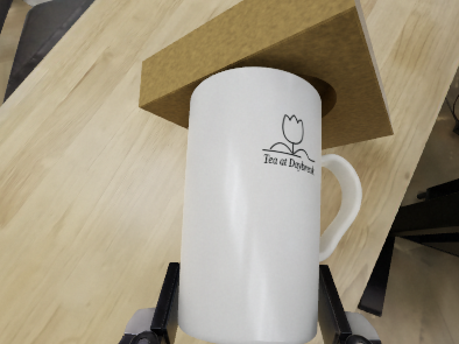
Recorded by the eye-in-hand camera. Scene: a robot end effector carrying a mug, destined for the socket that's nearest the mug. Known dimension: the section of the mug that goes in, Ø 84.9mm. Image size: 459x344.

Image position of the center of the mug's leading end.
(254, 109)

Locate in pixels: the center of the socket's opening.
(273, 109)

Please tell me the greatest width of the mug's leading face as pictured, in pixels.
130 px

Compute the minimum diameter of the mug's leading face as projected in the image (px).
72 px

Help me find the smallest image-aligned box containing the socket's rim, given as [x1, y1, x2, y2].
[213, 73, 336, 132]

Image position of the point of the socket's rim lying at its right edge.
(335, 104)

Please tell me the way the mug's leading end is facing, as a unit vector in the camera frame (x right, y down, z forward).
[0.05, -0.94, 0.35]

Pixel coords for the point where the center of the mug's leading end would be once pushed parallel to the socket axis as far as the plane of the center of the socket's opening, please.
(254, 98)

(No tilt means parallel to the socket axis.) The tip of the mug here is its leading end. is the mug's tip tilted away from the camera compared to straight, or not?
yes

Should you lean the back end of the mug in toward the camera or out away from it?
away

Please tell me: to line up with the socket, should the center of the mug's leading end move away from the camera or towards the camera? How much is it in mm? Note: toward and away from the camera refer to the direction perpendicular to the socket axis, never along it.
Away, 18.5 mm

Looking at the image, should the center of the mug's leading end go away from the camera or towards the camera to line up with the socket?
Away

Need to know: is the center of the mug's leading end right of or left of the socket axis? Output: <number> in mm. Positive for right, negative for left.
-13.0

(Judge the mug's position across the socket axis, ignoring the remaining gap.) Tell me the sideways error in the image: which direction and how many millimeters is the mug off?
Left, 13.0 mm

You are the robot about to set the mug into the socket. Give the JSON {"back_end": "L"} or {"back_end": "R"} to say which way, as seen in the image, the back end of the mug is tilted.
{"back_end": "L"}

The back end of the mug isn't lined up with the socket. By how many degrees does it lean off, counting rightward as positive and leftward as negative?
-4.1°
